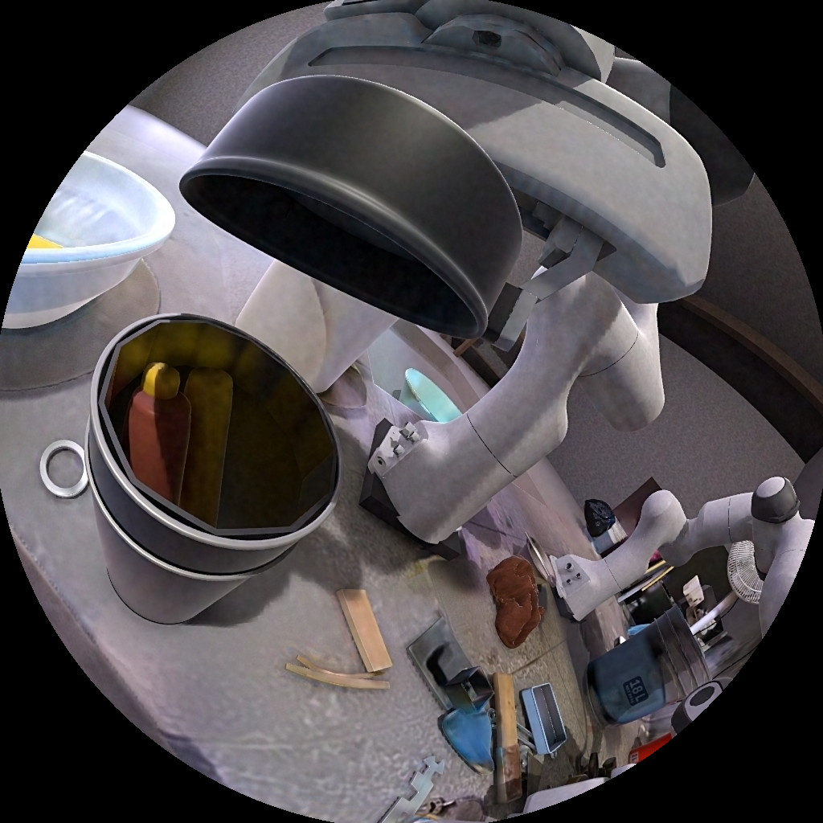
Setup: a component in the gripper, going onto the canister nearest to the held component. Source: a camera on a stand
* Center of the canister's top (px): (233, 403)
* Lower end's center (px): (326, 265)
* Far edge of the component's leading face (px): (322, 282)
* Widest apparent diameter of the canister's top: 282 px
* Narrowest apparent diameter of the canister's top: 202 px
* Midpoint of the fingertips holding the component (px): (363, 286)
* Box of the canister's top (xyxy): [91, 312, 345, 546]
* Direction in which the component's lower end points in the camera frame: [-0.46, 0.87, 0.15]
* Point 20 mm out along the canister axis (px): (268, 348)
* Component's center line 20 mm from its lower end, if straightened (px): (383, 207)
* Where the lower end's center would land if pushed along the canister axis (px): (241, 380)

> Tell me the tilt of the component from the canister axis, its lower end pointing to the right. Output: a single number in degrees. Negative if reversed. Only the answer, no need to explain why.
12

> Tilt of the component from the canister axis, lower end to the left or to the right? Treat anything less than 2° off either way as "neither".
Right

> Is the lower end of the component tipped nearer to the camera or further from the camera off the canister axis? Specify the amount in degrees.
Nearer, 18°

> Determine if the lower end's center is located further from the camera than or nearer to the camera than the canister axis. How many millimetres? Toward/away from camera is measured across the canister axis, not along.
Further, 11.0 mm

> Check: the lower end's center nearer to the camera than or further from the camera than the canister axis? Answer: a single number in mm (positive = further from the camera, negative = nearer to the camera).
11.0
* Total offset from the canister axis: 11.1 mm
